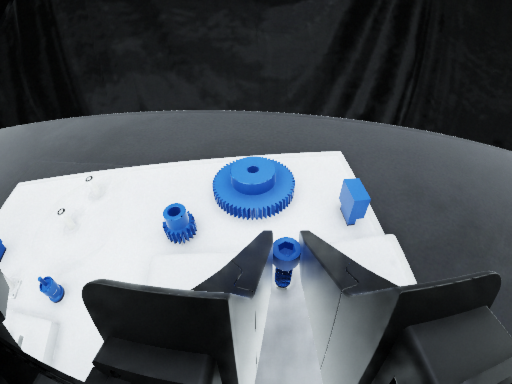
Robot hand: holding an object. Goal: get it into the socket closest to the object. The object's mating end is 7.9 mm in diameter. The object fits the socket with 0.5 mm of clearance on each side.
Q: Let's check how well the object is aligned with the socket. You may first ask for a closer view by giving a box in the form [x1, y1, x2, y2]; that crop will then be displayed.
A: [230, 220, 330, 320]
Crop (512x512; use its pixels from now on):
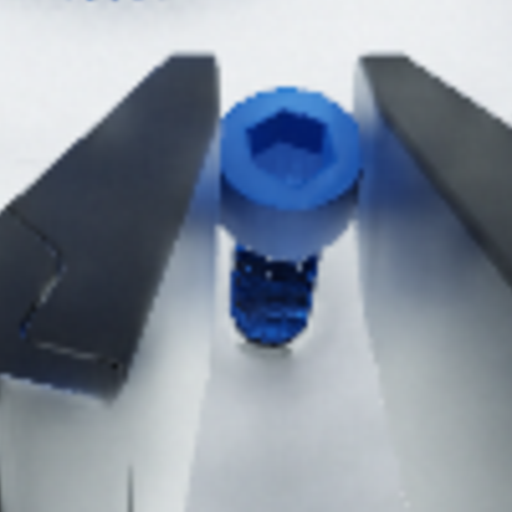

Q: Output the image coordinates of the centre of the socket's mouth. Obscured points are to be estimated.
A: (268,319)

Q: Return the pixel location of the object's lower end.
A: (269,311)

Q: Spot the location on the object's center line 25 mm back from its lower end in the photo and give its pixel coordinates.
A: (287,165)

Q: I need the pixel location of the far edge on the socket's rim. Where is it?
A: (273,280)

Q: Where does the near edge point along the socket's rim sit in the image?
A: (264,358)

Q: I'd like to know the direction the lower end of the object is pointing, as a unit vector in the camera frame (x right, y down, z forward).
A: [0.02, 0.75, 0.66]

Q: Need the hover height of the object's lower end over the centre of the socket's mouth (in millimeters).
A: 5.7 mm

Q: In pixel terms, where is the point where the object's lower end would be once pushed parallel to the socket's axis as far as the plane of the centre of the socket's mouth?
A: (266,337)

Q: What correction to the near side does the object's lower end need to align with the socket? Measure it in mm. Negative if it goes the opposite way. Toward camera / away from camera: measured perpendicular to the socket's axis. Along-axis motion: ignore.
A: -2.1

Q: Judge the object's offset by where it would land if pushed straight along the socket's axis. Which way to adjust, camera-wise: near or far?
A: Far.

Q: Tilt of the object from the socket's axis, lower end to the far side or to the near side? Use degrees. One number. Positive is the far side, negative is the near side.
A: -1.2

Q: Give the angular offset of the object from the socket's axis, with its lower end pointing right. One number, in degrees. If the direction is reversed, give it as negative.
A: -0.4
